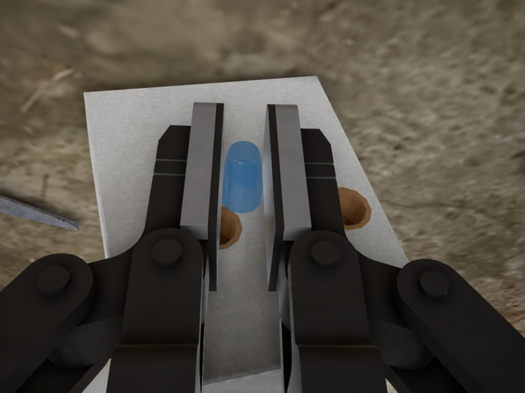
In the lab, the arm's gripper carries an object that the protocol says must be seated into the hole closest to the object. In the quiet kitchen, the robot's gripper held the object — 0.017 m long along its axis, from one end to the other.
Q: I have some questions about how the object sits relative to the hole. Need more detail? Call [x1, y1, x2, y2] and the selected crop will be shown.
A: [180, 150, 320, 290]
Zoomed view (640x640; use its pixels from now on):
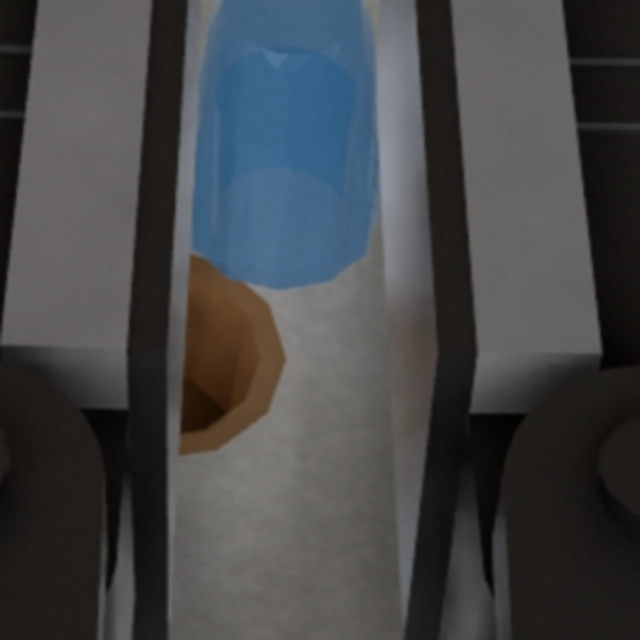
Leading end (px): (279, 218)
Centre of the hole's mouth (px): (153, 349)
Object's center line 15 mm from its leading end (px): (291, 32)
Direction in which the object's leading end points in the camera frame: [-0.07, 0.66, 0.75]
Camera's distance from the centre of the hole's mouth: 15.8 cm
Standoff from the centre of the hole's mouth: 6.8 mm
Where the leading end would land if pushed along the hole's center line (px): (266, 289)
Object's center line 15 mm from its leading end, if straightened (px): (313, 42)
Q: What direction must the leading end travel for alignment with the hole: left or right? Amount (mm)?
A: Left, 5.9 mm
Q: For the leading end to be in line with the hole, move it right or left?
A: Left
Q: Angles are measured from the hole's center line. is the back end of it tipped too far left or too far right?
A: left
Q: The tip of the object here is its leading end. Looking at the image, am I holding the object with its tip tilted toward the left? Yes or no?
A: No
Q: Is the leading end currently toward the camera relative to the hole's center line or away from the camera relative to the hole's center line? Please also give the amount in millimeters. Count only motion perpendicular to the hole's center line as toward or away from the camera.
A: Away, 5.6 mm
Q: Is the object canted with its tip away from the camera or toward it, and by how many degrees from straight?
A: Tip toward the camera, 2°
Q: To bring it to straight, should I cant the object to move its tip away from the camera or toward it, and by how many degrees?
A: Tip away from the camera, 2°
